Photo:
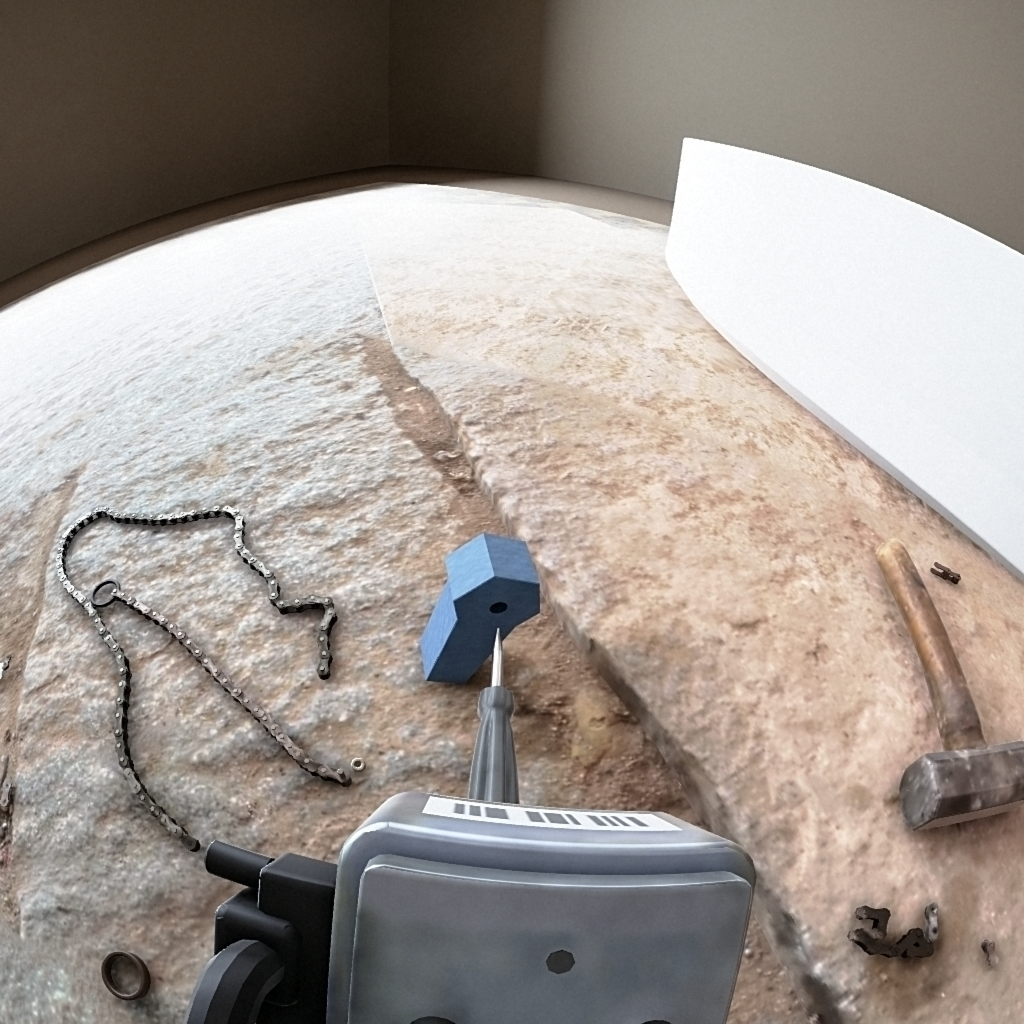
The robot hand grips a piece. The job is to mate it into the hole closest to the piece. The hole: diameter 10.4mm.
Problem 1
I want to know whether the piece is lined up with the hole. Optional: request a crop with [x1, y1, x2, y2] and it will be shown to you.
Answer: [450, 590, 550, 690]
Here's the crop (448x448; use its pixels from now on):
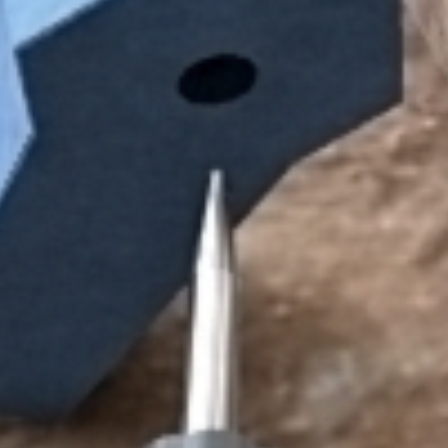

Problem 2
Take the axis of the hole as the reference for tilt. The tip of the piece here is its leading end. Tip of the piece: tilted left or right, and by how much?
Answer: Right by 9°

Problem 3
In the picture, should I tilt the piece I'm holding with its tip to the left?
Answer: Yes

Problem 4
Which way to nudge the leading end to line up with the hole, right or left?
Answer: Right

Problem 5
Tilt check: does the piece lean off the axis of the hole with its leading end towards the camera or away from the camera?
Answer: Away
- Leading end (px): [217, 177]
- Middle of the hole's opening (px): [217, 80]
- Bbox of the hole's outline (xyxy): [177, 54, 257, 105]
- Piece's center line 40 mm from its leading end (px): [211, 400]
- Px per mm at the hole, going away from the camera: 4.7
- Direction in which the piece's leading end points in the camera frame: [0.00, -0.42, 0.91]

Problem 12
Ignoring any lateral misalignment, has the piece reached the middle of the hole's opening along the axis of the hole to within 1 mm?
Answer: No
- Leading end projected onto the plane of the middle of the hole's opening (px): [196, 90]
